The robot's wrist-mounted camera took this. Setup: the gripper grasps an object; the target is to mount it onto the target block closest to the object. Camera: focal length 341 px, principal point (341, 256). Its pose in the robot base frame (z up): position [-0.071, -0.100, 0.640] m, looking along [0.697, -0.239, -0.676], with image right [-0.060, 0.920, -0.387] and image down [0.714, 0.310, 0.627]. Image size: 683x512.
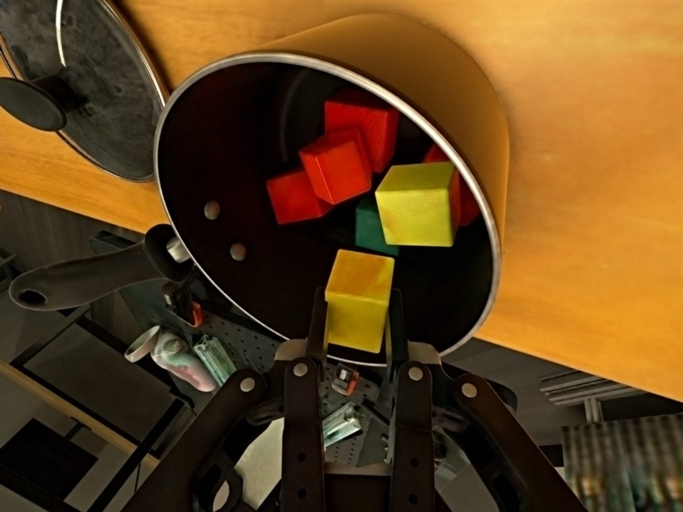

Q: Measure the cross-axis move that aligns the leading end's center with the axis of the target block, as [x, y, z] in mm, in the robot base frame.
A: [10.3, -8.2, 0.0]

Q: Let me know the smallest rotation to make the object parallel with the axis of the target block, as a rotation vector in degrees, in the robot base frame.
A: [11, 1, 0]

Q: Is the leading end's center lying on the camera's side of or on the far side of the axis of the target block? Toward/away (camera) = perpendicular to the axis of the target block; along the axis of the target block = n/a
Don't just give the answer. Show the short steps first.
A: Leading end at (363, 280), target block at (377, 233)
Gap along the axis ≈ 51.9 mm
Pushed straight on, it lands at (391, 224)
Its miss has a component of 14.2 px towards the camera
Scale that way ≈ 1.2 px/mm
Offset = 14.2 / 1.2 = 11.8 mm
Final answer: Camera's side

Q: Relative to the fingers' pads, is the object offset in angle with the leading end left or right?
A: Right

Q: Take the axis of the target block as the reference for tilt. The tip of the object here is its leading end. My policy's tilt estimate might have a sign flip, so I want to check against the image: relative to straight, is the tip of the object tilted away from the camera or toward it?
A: The tip is tilted away from the camera.

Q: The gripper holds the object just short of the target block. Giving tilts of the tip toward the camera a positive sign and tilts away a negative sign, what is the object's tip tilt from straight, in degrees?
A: -3°

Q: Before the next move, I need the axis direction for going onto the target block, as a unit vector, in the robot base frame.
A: [0.00, 0.00, -1.00]

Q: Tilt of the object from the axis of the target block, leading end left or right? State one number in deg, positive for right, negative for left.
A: -11

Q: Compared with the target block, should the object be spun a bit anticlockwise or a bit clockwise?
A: anticlockwise

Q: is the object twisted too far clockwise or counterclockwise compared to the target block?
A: clockwise

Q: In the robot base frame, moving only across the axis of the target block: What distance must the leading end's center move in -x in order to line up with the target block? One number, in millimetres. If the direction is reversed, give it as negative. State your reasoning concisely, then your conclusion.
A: Move right ≈ -5.7 mm, along [0.23, 0.97, 0.00]
Move away from the camera ≈ 11.9 mm, along [0.97, -0.23, 0.00]
x: -5.7 × 0.23 + 11.9 × 0.97 = 10.2 mm
Final answer: -10.2
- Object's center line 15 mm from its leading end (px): (358, 302)
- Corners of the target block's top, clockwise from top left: (355, 208), (403, 219), (398, 257), (354, 245)
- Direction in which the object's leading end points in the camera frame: [0.20, -0.66, 0.72]
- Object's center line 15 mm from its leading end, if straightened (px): (353, 301)
